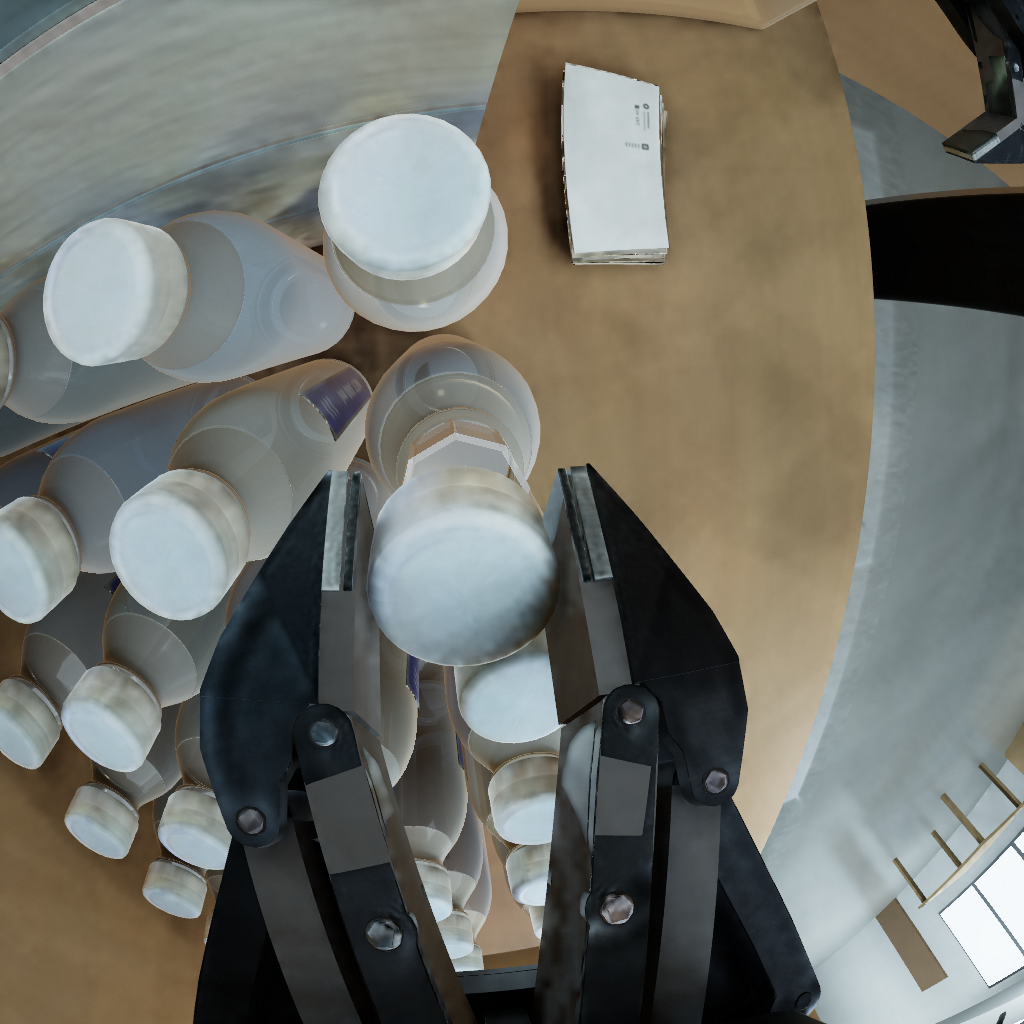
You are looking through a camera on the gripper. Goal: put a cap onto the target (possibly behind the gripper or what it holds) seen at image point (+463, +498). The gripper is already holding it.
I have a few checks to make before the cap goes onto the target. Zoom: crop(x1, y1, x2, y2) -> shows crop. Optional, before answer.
crop(310, 380, 570, 640)
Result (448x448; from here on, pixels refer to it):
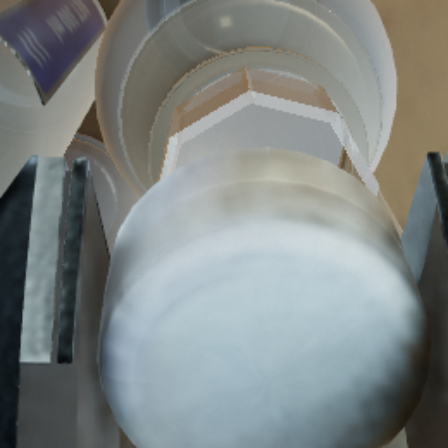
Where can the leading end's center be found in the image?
(257, 281)
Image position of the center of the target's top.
(265, 203)
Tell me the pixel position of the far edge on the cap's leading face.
(277, 394)
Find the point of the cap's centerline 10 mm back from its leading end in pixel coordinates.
(262, 333)
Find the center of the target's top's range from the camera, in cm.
10.0 cm
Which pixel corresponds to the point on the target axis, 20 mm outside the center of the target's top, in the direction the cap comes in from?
(278, 275)
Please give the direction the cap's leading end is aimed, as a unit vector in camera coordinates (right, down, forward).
[-0.14, -0.47, 0.87]
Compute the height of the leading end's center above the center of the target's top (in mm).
9 mm
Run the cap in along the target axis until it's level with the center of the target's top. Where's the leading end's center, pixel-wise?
(253, 250)
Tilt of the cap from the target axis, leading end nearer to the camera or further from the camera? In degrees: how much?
nearer, 6°
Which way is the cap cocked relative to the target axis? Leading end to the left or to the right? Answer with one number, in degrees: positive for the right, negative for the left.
+1
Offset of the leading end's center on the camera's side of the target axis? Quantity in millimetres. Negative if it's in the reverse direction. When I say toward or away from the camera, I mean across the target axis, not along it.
-6
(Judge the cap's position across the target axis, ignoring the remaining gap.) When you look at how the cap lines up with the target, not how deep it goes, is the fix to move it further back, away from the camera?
No
